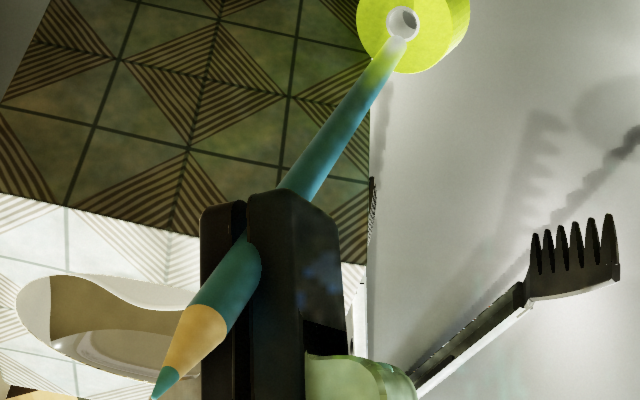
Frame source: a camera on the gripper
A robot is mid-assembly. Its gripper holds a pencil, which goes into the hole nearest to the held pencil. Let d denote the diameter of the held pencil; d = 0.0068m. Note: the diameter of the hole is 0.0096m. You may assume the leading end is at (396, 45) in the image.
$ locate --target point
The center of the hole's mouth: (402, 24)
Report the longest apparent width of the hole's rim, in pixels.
30

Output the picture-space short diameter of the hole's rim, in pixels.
27

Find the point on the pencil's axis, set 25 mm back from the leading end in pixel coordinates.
(382, 66)

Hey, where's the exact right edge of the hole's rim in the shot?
(416, 25)

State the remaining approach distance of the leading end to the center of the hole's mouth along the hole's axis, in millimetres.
5.2 mm

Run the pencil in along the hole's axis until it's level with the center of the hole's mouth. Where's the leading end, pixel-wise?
(402, 40)

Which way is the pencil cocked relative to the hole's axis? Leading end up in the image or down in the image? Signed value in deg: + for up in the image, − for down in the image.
-3

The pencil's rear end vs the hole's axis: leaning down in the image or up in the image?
Up

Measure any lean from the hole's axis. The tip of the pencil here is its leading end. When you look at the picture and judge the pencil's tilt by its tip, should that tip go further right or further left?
The tip should go further right.

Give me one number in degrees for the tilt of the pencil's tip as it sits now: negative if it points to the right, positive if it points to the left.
+12°

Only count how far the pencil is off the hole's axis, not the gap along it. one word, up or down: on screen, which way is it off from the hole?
down

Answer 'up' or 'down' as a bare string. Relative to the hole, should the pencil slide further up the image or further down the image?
up
